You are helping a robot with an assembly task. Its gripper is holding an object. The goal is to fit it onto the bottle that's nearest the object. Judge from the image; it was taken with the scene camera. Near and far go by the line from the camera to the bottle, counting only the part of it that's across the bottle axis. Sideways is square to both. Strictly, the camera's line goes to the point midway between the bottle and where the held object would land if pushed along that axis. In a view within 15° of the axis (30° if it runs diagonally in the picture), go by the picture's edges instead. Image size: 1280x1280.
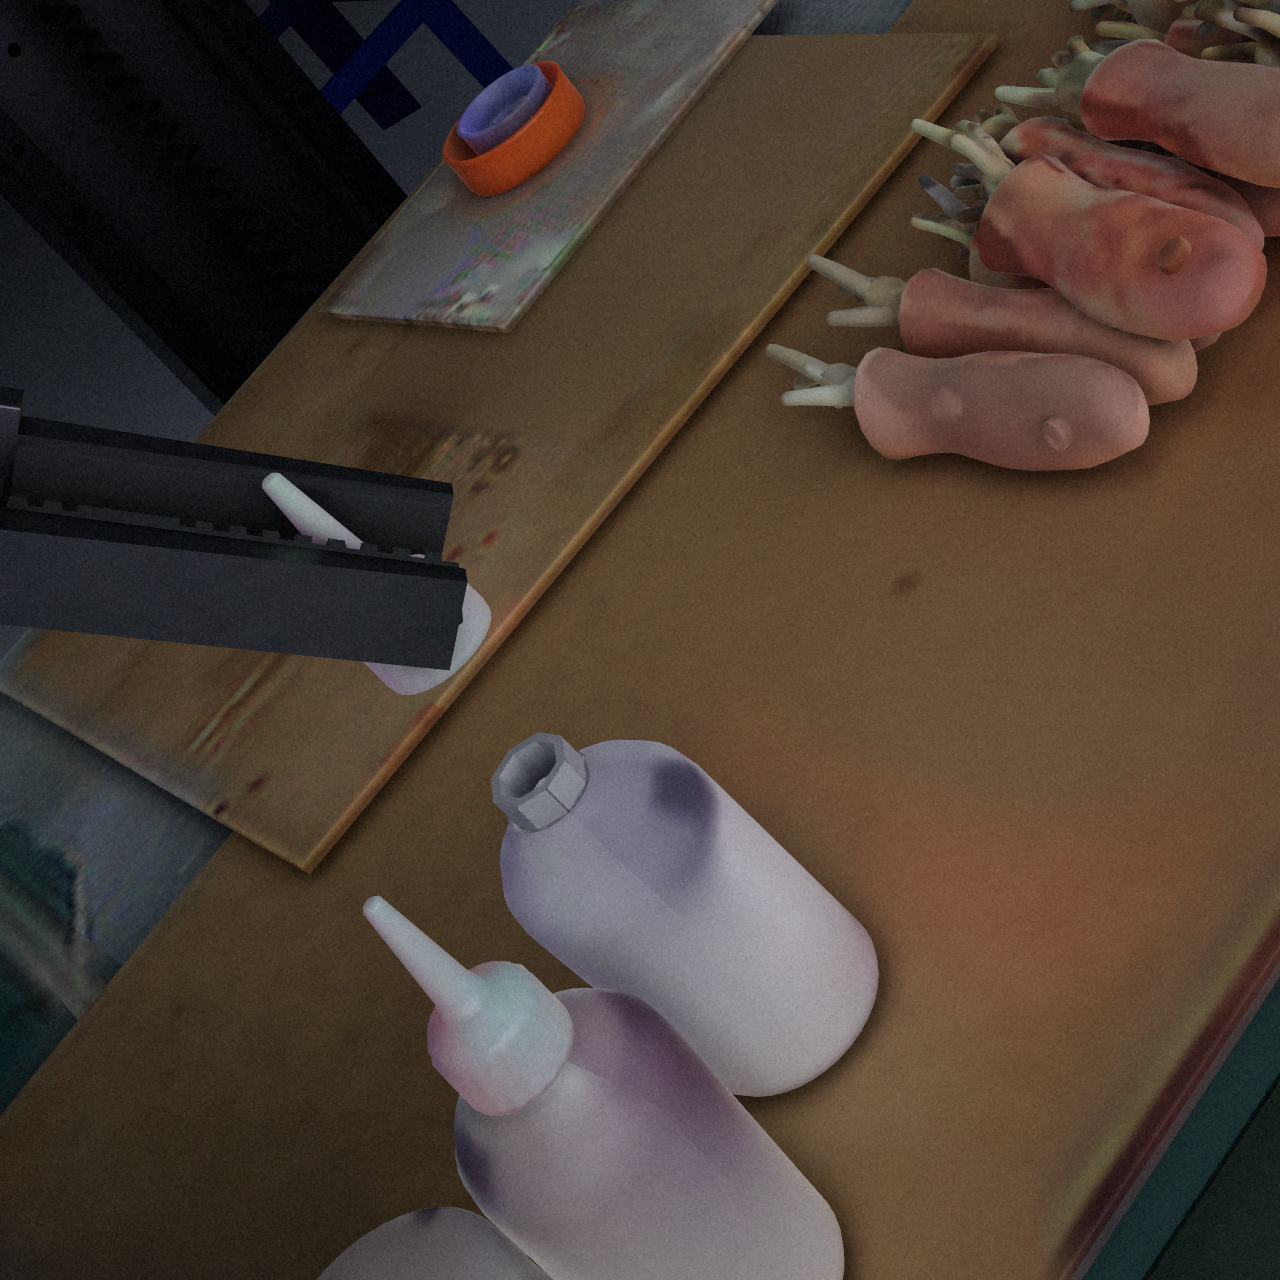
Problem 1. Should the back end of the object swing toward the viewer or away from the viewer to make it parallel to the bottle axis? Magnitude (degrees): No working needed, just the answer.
1 degree away
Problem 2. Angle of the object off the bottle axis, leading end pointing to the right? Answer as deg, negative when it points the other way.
1
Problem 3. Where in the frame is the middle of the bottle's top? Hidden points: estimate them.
(527, 768)
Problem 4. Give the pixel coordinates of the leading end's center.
(443, 649)
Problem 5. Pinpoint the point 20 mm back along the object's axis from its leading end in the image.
(346, 552)
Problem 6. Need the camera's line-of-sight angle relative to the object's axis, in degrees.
59
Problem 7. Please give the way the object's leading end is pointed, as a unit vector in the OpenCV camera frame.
[0.56, 0.61, 0.57]
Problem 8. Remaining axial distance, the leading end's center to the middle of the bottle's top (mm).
23 mm
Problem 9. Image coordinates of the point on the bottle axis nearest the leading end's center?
(425, 664)
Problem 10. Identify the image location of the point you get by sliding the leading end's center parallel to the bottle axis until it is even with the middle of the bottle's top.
(544, 753)
